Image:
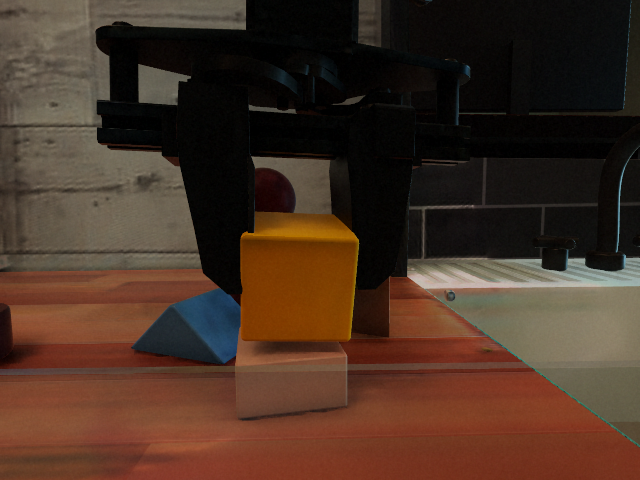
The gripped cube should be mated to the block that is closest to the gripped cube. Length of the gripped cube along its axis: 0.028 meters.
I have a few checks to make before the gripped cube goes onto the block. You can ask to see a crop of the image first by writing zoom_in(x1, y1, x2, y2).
zoom_in(180, 190, 400, 410)
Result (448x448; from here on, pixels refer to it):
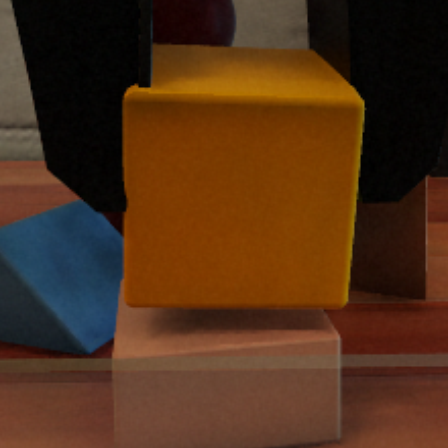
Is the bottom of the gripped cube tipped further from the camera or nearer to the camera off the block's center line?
Further
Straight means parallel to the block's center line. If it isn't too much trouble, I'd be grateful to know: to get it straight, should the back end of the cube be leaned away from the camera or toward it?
Away
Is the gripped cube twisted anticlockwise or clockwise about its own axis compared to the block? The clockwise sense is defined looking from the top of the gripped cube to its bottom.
Clockwise
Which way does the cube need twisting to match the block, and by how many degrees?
Counterclockwise, 5°
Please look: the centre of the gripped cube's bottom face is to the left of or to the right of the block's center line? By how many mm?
2.4 mm right
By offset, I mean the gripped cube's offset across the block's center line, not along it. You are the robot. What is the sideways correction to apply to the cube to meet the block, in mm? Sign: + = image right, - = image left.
-2.4 mm
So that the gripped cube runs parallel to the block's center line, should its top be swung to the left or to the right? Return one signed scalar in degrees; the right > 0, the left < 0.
-3
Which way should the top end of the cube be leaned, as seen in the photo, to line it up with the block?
Left
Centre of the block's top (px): (219, 303)
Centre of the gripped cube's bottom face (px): (234, 258)
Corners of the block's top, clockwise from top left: (119, 277), (297, 265), (343, 335), (110, 356)
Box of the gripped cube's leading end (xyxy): [122, 215, 348, 312]
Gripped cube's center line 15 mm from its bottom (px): (239, 160)
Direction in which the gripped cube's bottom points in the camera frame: [-0.06, 0.96, 0.27]
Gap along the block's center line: 5.8 mm
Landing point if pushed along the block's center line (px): (235, 297)
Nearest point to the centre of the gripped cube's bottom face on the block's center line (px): (218, 263)
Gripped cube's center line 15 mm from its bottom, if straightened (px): (233, 155)
